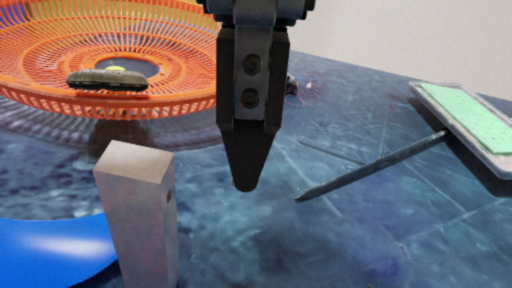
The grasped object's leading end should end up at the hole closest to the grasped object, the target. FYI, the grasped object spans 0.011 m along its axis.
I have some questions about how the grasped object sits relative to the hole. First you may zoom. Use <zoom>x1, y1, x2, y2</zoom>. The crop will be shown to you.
<zoom>140, 110, 270, 240</zoom>
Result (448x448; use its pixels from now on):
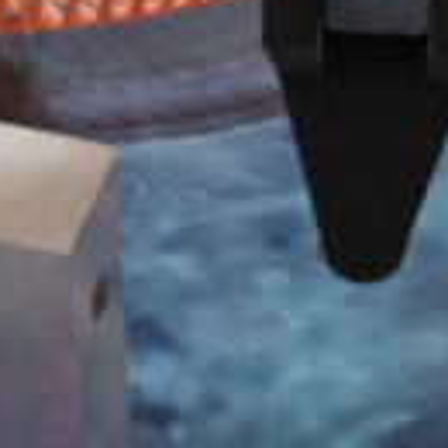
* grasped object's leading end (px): (313, 237)
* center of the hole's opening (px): (102, 291)
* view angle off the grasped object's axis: 86 deg
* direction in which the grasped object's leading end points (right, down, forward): [-0.97, -0.23, 0.02]
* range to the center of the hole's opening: 14.5 cm
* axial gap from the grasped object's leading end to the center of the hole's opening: 21.9 mm
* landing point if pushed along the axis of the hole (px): (120, 197)

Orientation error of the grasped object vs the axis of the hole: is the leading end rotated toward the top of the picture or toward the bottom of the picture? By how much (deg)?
2 deg up
